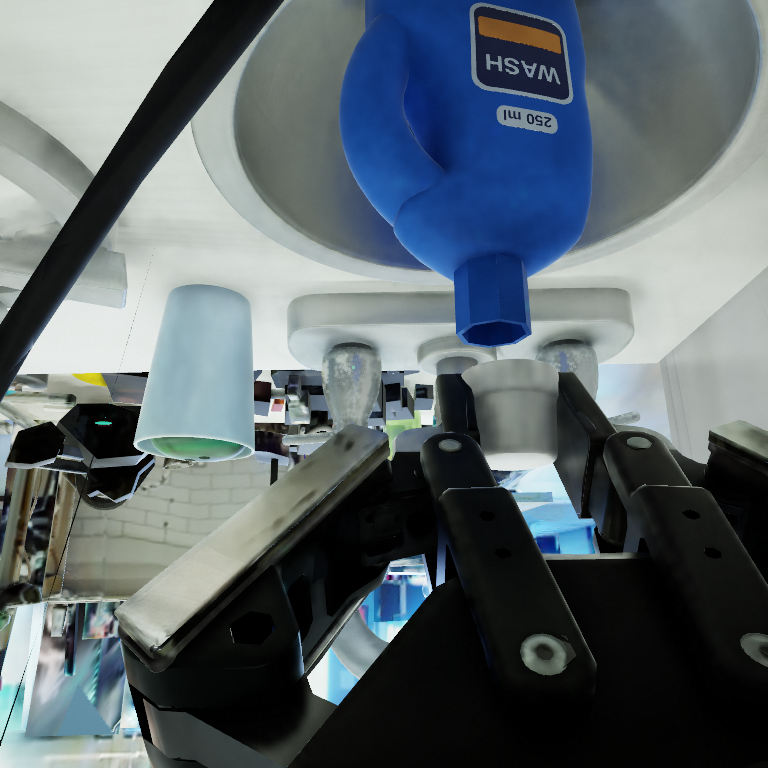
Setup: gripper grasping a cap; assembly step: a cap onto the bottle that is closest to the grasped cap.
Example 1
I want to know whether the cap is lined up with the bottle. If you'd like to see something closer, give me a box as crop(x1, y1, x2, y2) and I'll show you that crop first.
crop(390, 260, 630, 500)
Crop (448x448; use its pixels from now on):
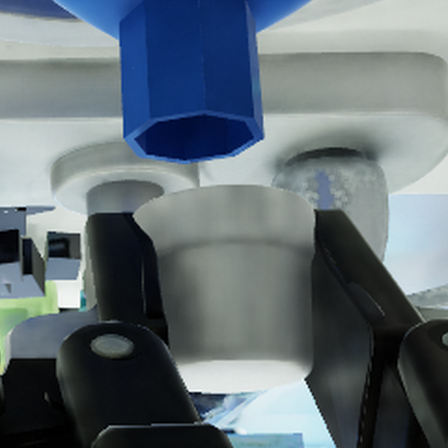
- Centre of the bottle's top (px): [193, 139]
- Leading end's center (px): [220, 217]
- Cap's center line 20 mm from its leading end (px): [230, 355]
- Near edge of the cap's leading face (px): [219, 183]
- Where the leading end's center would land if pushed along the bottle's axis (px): [214, 137]
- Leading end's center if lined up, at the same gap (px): [199, 218]
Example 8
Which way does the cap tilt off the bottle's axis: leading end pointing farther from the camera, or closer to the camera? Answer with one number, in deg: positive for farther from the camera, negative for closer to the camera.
2
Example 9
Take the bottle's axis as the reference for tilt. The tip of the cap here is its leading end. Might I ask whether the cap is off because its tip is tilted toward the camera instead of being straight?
No
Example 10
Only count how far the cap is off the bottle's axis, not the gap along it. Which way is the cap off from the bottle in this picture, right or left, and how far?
Right, 3.0 mm
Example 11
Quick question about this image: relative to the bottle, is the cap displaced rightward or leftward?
It's displaced rightward.
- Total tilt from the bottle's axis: 2 degrees
